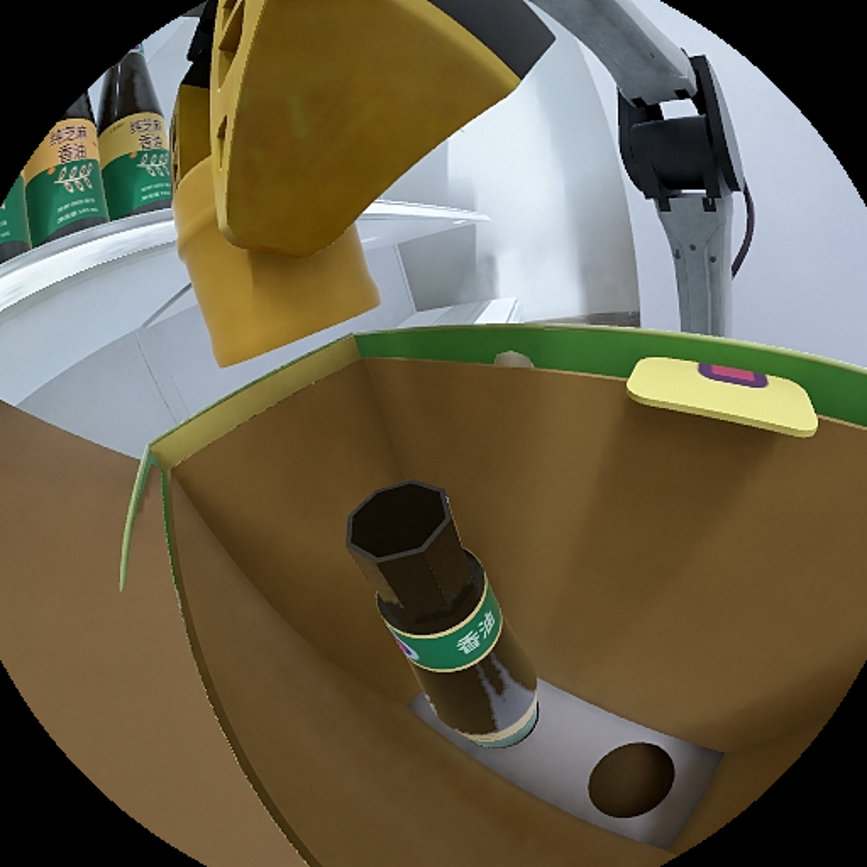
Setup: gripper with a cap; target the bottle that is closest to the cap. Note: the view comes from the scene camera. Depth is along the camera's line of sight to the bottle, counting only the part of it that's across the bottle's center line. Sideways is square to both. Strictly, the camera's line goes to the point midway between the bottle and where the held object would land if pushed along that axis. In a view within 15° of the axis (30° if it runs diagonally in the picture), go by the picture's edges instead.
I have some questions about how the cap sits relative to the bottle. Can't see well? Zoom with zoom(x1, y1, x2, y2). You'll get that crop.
zoom(120, 190, 590, 660)
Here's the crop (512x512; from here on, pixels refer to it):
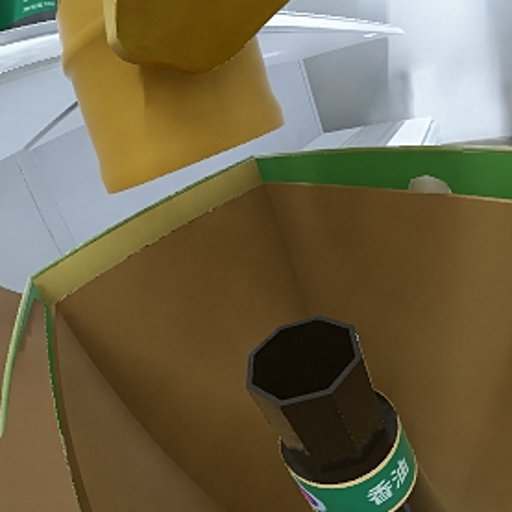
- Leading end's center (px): x=195, y=153
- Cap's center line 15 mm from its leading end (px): x=169, y=74
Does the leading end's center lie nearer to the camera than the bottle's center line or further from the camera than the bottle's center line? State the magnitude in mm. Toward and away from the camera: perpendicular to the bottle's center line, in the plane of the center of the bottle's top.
Further, 3.8 mm
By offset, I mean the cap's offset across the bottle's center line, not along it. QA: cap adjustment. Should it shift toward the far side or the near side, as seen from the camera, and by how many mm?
Near side, 3.8 mm
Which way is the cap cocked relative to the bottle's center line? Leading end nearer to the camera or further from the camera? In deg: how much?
Nearer, 1°
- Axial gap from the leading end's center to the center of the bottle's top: 48.0 mm
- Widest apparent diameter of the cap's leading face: 191 px
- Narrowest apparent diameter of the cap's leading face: 16 px
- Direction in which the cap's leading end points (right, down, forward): [0.24, 0.85, 0.48]
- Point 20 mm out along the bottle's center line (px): x=269, y=284
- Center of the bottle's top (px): x=301, y=356
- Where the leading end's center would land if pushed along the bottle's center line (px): x=282, y=353
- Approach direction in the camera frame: [0.25, 0.83, 0.49]
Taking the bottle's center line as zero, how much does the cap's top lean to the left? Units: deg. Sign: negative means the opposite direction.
-1
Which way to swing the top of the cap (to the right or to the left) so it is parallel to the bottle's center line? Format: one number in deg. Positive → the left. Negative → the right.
1
